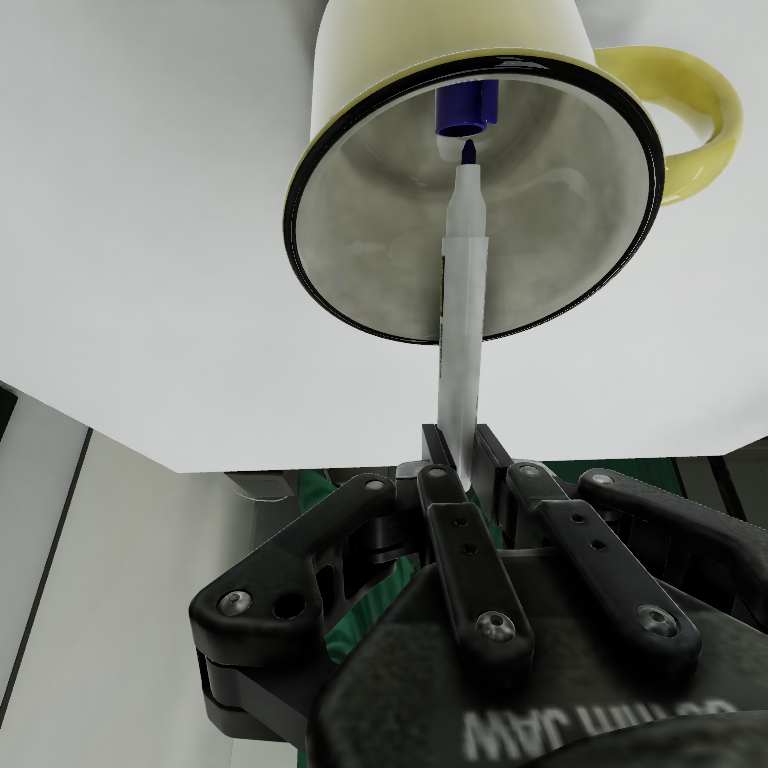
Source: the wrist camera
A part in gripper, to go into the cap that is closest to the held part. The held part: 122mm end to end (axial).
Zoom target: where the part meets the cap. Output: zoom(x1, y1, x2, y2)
zoom(410, 90, 560, 240)
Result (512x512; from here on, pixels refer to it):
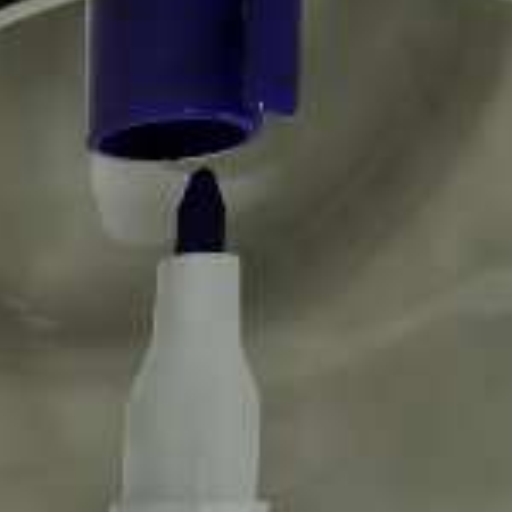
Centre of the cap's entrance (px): (172, 140)
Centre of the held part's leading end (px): (203, 167)
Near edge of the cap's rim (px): (172, 119)
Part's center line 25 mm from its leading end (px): (190, 464)
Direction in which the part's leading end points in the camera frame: [-0.01, -0.95, -0.32]
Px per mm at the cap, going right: 11.3
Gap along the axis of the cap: 2.4 mm
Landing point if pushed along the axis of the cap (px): (204, 137)
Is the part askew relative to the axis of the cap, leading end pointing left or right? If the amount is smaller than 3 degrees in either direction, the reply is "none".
none
